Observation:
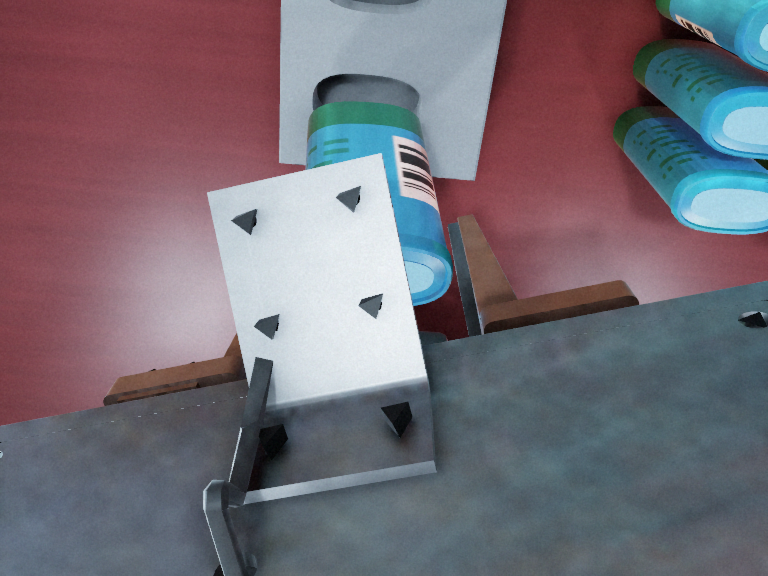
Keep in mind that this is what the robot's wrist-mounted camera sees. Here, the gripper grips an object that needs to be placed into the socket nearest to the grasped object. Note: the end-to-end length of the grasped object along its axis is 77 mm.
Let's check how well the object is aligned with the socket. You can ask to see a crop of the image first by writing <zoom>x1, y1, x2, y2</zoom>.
<zoom>270, 20, 470, 220</zoom>
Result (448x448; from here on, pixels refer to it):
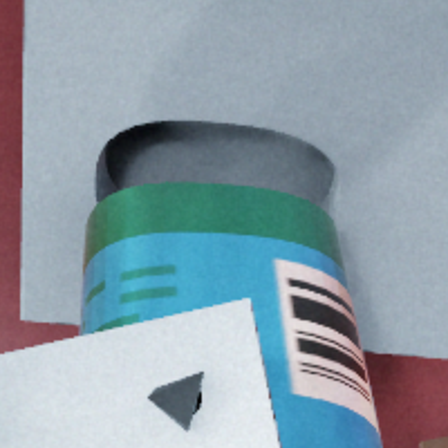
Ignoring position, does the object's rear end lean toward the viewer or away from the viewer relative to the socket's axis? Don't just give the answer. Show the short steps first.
Leading end at x=212, y=247
10 mm back along its center line: x=215, y=280
If it were straight, that would be at x=210, y=269
The difference has a component of 10.5 px away from the viewer
At about 6.5 px/mm, that's 10.5 / 6.5 = 1.6 mm
Its rear end leans asin(1.6 / 10) = 9° that way, so its leading end points toward the viewer
Final answer: away
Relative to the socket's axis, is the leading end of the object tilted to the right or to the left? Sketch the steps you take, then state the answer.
Leading end at x=212, y=247
10 mm back along its center line: x=215, y=280
If it were straight, that would be at x=210, y=269
The difference has a component of 5.7 px to the right
At about 6.77 px/mm, that's 5.7 / 6.77 = 0.8 mm
Its rear end leans asin(0.8 / 10) = 5° that way, so its leading end points to the left
Final answer: left
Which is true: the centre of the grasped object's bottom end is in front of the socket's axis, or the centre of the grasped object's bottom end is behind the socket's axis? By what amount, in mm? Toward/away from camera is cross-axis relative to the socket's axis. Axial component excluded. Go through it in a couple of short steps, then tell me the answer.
Leading end at x=212, y=247, socket at x=217, y=191
Gap along the axis ≈ 19.7 mm
Pushed straight in, it lands at x=216, y=207
Its miss has a component of 16.5 px away from the viewer
Scale that way ≈ 6.03 px/mm
Offset = 16.5 / 6.03 = 2.7 mm
Final answer: behind, 2.7 mm
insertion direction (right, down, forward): [0.01, -0.53, 0.85]
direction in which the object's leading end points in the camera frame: [-0.06, -0.67, 0.74]
